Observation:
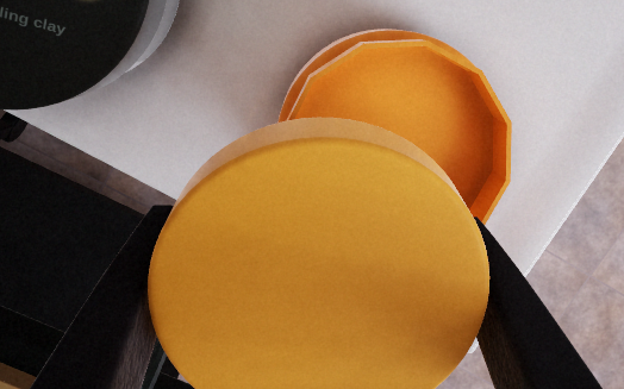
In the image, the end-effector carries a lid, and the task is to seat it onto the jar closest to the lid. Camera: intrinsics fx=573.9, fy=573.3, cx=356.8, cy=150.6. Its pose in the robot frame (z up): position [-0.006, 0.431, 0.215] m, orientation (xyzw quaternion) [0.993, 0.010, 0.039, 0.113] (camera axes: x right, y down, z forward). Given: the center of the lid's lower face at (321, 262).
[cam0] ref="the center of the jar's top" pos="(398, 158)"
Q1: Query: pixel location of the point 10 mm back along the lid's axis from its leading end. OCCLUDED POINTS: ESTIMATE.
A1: (322, 285)

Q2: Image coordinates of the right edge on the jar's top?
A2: (513, 128)

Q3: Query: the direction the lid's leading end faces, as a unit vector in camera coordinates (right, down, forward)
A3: [-0.08, -0.34, 0.94]

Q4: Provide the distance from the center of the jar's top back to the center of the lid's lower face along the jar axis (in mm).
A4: 26.3

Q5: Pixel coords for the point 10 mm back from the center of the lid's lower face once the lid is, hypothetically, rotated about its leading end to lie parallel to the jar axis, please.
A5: (321, 280)

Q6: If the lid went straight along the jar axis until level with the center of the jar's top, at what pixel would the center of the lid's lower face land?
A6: (320, 224)

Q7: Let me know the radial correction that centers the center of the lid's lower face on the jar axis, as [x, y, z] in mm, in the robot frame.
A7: [21.8, 19.5, 0.0]

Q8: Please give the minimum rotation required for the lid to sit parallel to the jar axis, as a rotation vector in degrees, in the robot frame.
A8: [-7, -1, 0]

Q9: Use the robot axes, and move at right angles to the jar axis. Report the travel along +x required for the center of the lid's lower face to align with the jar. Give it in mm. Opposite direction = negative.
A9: 21.8

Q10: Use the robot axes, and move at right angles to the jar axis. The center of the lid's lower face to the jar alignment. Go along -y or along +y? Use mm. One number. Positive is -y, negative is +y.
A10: -19.5

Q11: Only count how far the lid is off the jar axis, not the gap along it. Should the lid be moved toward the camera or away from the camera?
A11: toward the camera

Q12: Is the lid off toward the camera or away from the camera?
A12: away from the camera

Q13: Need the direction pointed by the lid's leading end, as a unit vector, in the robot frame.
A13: [-0.01, 0.12, -0.99]

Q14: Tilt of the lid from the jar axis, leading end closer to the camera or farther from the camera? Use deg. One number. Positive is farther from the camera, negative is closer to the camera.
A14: -7

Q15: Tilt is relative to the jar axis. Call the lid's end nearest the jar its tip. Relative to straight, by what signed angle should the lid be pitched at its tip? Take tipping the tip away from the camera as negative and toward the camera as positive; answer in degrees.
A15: -7°

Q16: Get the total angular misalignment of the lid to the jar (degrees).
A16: 7
